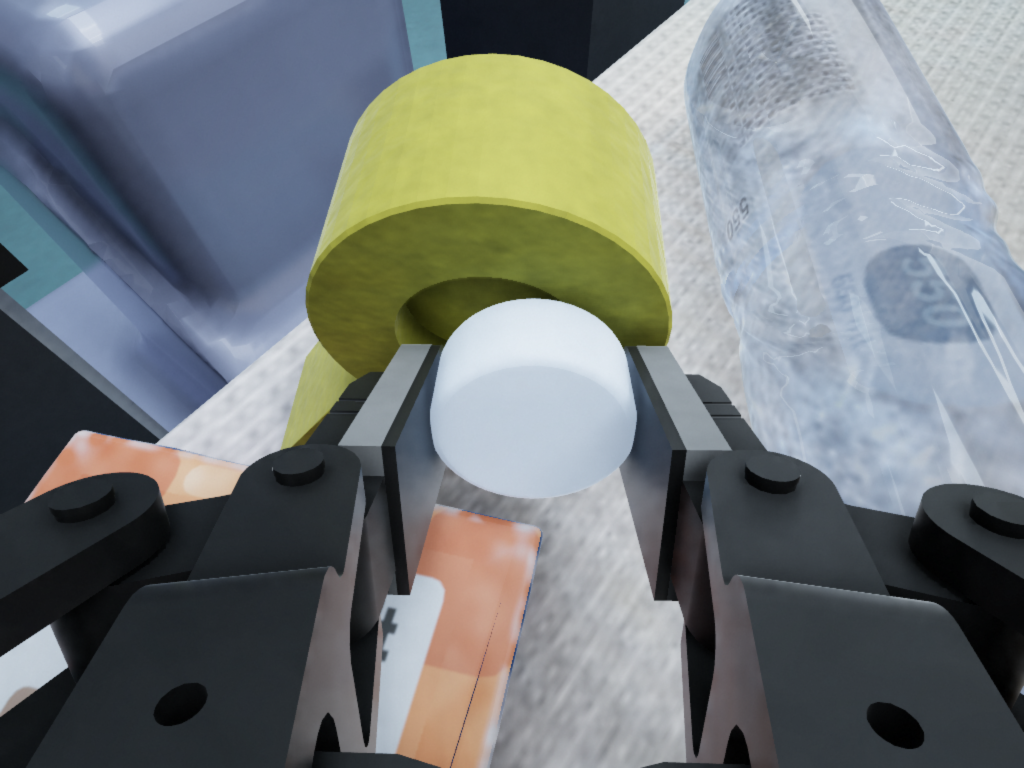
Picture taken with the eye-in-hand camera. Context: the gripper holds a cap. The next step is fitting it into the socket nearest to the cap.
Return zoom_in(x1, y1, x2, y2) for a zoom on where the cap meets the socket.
zoom_in(280, 40, 770, 530)
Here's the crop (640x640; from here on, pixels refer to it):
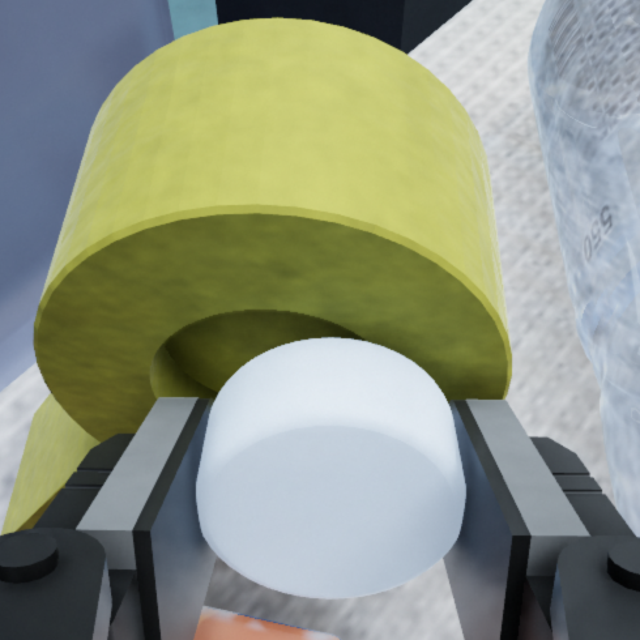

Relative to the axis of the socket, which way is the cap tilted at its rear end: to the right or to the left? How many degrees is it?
right, 0.4°

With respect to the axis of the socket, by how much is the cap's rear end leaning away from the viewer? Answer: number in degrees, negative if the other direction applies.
-16.7

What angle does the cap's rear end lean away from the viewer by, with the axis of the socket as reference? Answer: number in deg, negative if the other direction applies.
-16.7

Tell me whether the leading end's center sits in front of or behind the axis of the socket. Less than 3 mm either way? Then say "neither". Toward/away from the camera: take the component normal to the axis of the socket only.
neither

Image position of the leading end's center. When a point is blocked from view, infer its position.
[330, 435]

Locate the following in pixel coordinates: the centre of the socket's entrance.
[272, 391]

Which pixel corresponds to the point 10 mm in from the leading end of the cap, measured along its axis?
[330, 489]

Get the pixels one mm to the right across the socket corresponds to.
7.4

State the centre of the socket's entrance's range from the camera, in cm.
10.4 cm

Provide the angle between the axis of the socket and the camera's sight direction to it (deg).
54.6°

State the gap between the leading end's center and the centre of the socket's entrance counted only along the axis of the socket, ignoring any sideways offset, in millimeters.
6.4 mm

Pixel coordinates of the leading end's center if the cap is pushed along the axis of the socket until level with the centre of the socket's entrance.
[331, 395]

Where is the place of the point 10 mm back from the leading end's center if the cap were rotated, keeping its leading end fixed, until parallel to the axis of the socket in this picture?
[327, 503]
